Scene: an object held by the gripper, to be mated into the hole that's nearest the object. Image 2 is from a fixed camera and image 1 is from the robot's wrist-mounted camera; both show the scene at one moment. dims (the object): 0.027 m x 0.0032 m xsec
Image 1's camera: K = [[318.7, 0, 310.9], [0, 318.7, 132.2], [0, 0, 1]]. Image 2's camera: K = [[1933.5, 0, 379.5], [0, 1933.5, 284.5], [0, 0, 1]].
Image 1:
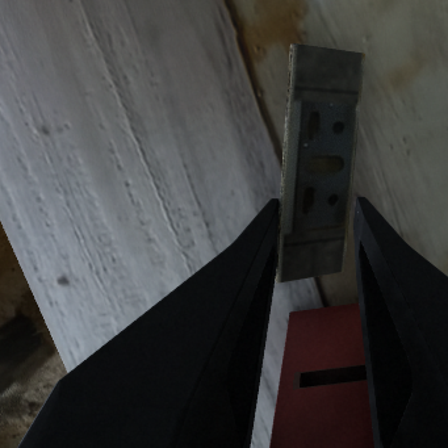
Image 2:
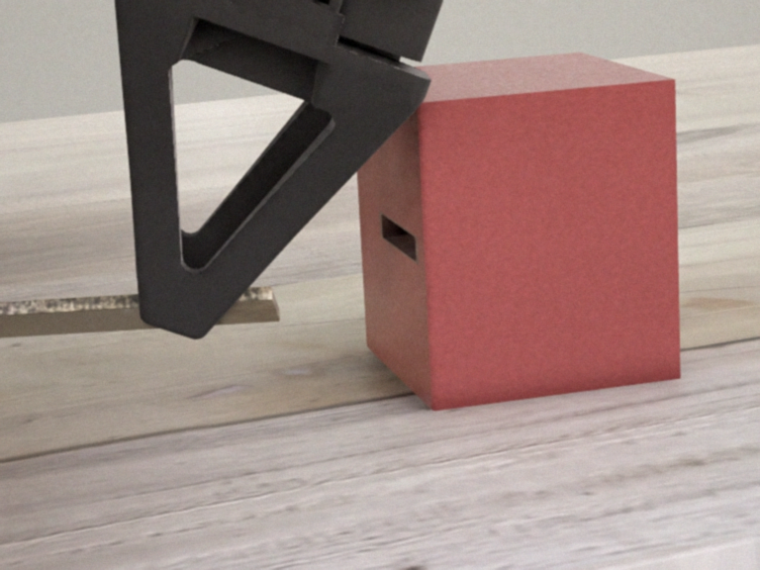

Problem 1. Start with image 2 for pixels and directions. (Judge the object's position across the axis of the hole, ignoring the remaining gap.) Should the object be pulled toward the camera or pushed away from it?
pushed
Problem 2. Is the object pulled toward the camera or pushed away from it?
pulled
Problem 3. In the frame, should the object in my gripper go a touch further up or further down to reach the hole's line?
up
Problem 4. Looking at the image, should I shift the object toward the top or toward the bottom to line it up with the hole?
Shift it toward the top of the image.
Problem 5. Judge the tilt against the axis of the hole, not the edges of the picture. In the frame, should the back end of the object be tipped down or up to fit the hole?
down
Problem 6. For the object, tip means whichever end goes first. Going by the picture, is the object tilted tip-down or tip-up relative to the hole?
tip-down
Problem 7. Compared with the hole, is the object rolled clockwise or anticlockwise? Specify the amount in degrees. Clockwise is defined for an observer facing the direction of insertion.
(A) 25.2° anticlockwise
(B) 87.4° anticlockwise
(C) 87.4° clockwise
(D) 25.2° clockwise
A
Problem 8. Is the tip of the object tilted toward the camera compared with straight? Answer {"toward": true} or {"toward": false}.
{"toward": true}
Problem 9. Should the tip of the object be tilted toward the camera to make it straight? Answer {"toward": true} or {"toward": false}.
{"toward": false}
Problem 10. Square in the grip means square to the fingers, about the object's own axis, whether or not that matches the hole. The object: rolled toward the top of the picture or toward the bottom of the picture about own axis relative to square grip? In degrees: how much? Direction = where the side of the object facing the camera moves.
23.8° up
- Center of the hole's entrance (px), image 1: (341, 375)
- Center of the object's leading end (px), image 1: (310, 275)
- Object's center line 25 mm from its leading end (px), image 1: (315, 210)
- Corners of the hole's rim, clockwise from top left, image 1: (300, 372), (383, 362), (386, 377), (299, 387)
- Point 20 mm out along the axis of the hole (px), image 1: (332, 322)
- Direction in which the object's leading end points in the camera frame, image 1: [-0.08, 0.99, 0.13]
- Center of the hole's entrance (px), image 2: (398, 237)
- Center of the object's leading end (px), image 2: (275, 304)
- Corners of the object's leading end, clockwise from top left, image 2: (271, 285), (279, 308), (280, 321), (272, 299)
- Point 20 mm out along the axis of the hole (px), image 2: (315, 246)
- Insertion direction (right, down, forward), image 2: [0.96, -0.11, 0.24]
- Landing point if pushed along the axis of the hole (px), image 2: (407, 288)
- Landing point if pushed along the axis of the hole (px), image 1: (324, 351)
